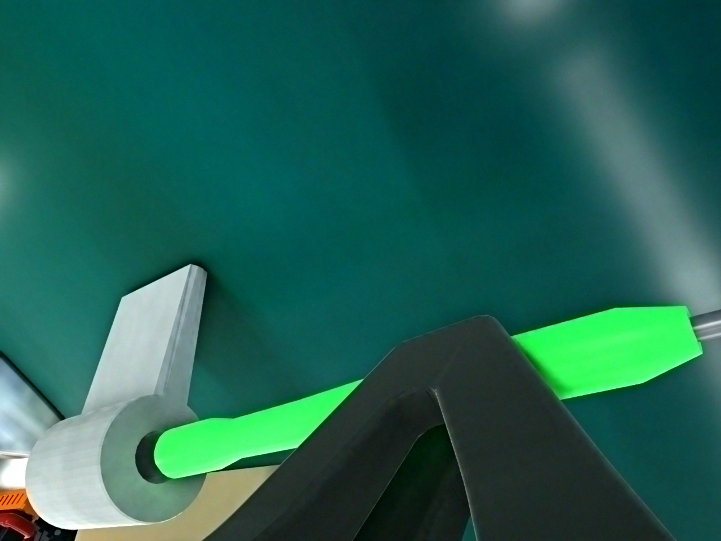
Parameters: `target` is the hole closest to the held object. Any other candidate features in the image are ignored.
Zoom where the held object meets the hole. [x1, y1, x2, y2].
[70, 331, 280, 541]
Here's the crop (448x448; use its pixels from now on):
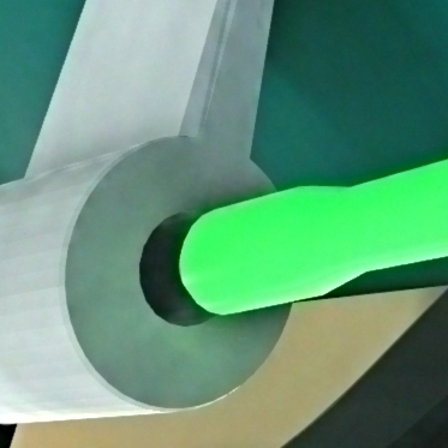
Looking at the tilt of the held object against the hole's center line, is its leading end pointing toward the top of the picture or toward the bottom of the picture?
down
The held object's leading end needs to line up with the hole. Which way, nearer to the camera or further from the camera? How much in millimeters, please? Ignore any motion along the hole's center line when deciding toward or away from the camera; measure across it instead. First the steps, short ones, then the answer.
Leading end at [205, 265], hole at [190, 267]
Gap along the axis ≈ 1.5 mm
Pushed straight in, it lands at [195, 267]
Its miss has a component of 5.1 px further from the camera
Scale that way ≈ 10.51 px/mm
Offset = 5.1 / 10.51 = 0.5 mm
=> 0.5 mm nearer
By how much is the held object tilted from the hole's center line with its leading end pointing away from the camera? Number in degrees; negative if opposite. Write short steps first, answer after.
If it were straight, the held object would be seen about 33° from end-on
It's seen about 38° from end-on
Its rear end leans 38 - 33 = 5° further from the camera, so its leading end points nearer to the camera
=> -5
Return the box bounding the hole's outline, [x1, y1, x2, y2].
[139, 210, 237, 326]
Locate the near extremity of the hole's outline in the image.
[138, 277]
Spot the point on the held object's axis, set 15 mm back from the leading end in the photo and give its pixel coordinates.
[325, 236]
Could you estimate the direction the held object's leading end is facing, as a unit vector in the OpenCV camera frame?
[-0.80, 0.31, 0.51]
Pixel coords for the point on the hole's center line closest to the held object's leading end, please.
[200, 265]
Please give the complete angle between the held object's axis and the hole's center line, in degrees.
4
